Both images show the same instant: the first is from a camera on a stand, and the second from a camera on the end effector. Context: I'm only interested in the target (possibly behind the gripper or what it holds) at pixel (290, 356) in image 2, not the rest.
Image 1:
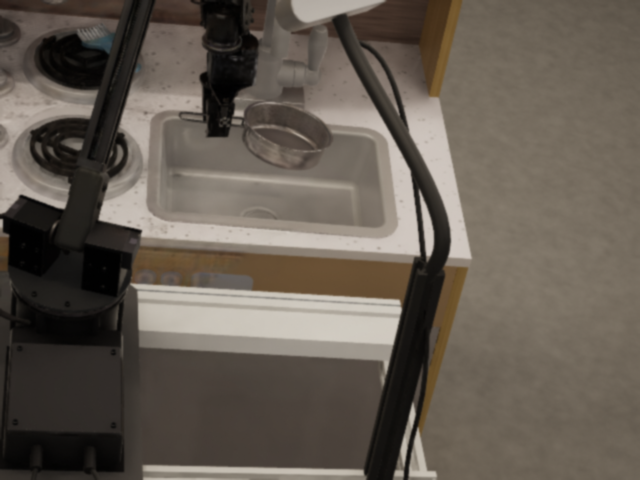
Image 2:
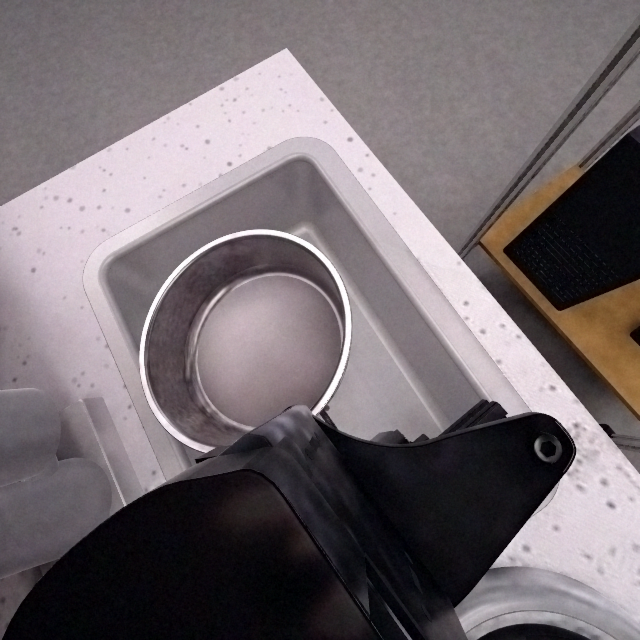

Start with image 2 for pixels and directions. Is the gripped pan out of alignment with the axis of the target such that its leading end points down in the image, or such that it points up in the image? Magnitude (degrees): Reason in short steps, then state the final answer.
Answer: Leading end at (265, 346)
20 mm back along its center line: (247, 336)
If it were straight, that would be at (255, 339)
The difference has a component of 3.0 px up in the image
At about 2.22 px/mm, that's 3.0 / 2.22 = 1.4 mm
Its tail end leans asin(1.4 / 20) = 4° that way, so its leading end points down in the image
So: down, 4 deg

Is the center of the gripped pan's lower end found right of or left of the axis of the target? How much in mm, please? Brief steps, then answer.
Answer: Leading end at (265, 346), target at (290, 356)
Gap along the axis ≈ 25.1 mm
Pushed straight in, it lands at (275, 353)
Its miss has a component of 15.0 px left
Scale that way ≈ 1.72 px/mm
Offset = 15.0 / 1.72 = 8.7 mm
So: left, 8.7 mm

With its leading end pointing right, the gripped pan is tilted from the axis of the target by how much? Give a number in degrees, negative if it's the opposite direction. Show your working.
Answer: Leading end at (265, 346)
20 mm back along its center line: (247, 336)
If it were straight, that would be at (255, 339)
The difference has a component of 8.6 px left
At about 2.21 px/mm, that's 8.6 / 2.21 = 3.9 mm
Its tail end leans asin(3.9 / 20) = 11° that way, so its leading end points right
So: 11

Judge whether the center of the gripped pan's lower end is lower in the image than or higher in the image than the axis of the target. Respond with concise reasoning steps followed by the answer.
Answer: Leading end at (265, 346), target at (290, 356)
Gap along the axis ≈ 25.1 mm
Pushed straight in, it lands at (275, 353)
Its miss has a component of 3.7 px up in the image
Scale that way ≈ 1.73 px/mm
Offset = 3.7 / 1.73 = 2.1 mm
So: higher

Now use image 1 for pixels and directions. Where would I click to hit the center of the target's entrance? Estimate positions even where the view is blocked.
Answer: (271, 170)

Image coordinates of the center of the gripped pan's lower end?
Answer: (280, 149)

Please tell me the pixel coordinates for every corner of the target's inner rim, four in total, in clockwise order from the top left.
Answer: (162, 115), (375, 134), (387, 228), (158, 210)

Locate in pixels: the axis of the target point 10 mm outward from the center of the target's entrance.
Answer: (273, 163)

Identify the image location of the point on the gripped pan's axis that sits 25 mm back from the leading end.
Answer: (287, 129)

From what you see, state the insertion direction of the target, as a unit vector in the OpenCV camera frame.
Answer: [-0.15, 0.75, 0.65]

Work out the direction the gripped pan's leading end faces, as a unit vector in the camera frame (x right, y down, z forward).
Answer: [-0.29, 0.81, 0.51]

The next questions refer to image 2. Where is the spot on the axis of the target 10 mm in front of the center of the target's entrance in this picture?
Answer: (287, 354)

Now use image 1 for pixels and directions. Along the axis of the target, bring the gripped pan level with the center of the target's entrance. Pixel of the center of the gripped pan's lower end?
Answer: (277, 167)
